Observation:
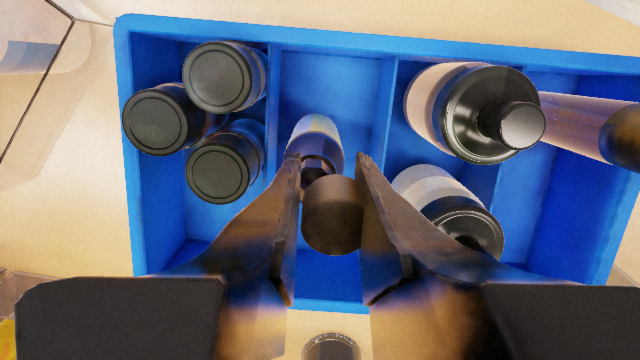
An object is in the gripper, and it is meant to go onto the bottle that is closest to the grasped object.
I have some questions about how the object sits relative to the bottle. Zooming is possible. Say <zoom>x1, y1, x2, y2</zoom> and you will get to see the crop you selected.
<zoom>230, 110, 390, 270</zoom>
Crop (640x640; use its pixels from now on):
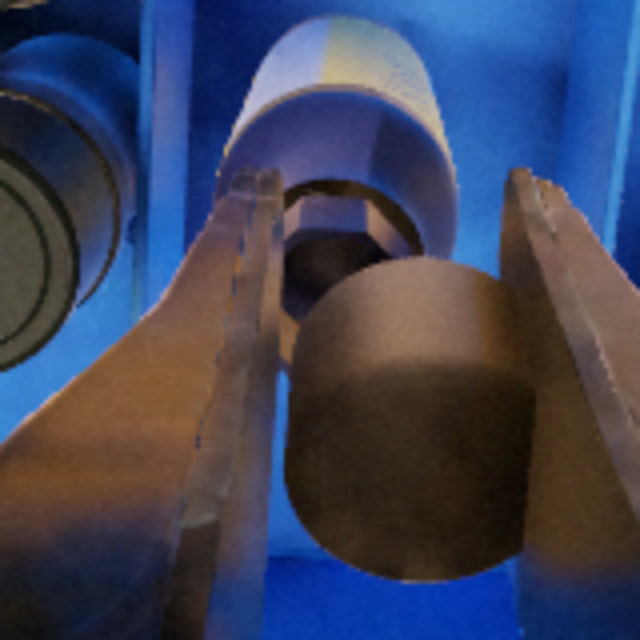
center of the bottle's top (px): (329, 308)
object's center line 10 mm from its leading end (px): (422, 423)
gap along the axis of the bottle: 24 mm
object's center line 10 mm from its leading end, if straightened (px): (423, 404)
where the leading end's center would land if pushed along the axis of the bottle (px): (411, 297)
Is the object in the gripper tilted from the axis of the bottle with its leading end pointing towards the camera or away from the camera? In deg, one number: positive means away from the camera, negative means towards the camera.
-13
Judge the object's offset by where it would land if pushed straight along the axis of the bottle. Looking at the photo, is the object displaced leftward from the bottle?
No
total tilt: 13 deg
